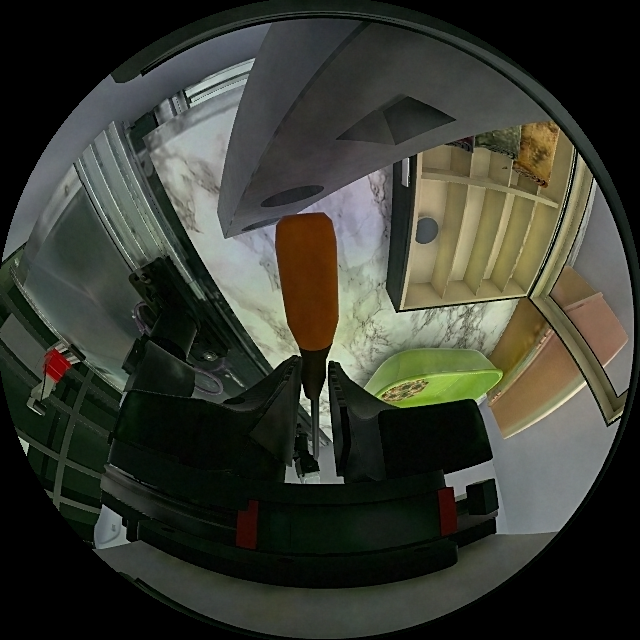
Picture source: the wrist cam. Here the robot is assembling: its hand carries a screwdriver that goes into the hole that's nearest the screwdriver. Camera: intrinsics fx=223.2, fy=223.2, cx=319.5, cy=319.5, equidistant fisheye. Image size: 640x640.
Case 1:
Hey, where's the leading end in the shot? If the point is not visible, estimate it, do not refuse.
(303, 212)
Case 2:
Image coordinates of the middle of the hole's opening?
(292, 196)
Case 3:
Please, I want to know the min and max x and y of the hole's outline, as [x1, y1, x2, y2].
[260, 185, 324, 207]
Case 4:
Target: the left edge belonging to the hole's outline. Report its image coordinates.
(260, 206)
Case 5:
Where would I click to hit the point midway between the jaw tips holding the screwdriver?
(314, 357)
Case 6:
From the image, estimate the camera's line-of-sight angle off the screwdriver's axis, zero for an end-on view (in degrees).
90 degrees
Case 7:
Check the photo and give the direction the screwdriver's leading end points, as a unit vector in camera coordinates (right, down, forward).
[-0.04, -0.89, -0.46]
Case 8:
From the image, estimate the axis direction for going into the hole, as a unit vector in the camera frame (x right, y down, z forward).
[-0.26, -0.90, -0.34]
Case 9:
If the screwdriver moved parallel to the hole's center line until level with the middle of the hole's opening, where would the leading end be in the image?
(297, 191)
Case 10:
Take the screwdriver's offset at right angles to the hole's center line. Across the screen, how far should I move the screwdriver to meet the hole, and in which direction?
3.0 mm to the left
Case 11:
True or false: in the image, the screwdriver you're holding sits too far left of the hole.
False
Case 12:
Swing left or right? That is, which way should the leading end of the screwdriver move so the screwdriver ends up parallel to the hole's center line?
Left
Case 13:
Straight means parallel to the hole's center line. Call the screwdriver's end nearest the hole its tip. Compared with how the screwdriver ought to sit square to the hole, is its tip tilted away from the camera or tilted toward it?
Toward it
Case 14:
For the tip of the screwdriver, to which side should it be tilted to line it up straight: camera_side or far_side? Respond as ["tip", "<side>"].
["tip", "far_side"]
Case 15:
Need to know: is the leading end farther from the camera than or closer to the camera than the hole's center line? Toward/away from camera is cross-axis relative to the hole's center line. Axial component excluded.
Closer
